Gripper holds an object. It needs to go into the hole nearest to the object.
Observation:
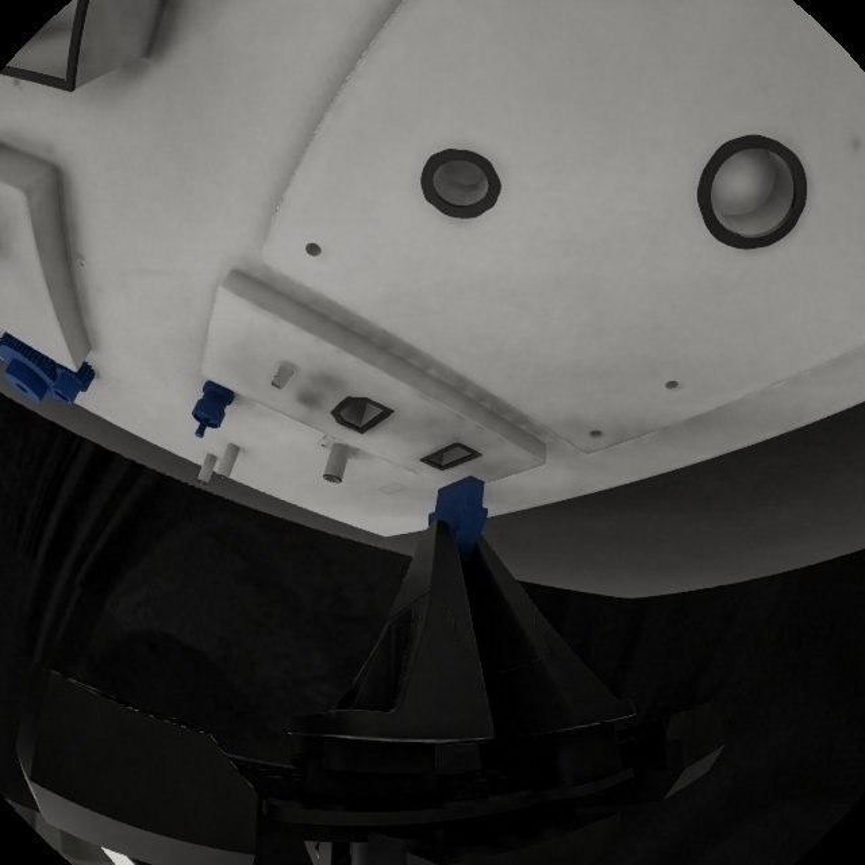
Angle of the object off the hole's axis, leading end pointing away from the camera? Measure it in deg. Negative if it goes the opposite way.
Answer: 2.5

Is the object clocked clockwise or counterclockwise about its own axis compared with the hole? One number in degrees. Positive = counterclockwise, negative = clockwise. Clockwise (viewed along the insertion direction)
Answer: 1.5
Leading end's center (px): (460, 485)
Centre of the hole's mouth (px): (449, 457)
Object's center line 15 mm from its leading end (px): (455, 526)
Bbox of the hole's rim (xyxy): [425, 446, 474, 467]
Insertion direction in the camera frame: [0.17, -0.87, 0.47]
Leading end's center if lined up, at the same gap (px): (445, 483)
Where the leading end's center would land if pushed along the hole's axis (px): (464, 460)
